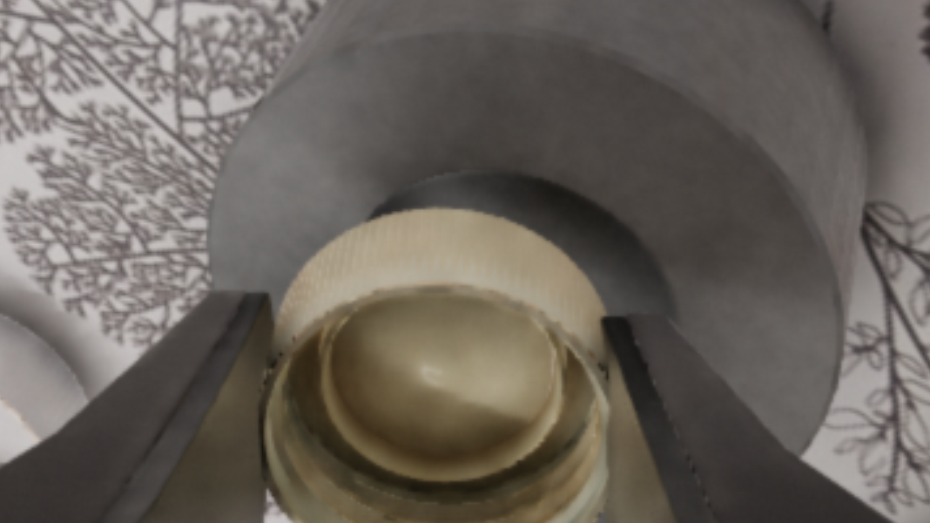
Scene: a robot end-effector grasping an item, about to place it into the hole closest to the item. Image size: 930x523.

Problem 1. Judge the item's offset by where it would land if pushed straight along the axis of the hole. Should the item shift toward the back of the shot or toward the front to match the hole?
Toward the back
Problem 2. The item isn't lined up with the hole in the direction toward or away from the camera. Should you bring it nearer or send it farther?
Farther
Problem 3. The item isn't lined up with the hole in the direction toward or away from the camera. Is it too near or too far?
Too near
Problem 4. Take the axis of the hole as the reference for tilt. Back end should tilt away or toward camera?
away
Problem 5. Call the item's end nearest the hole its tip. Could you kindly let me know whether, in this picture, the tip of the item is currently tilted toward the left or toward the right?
The tip is tilted toward the left.
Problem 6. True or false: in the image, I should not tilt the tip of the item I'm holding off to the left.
True
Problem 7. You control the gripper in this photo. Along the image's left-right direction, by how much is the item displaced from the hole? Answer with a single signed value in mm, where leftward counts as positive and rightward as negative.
+4.1 mm
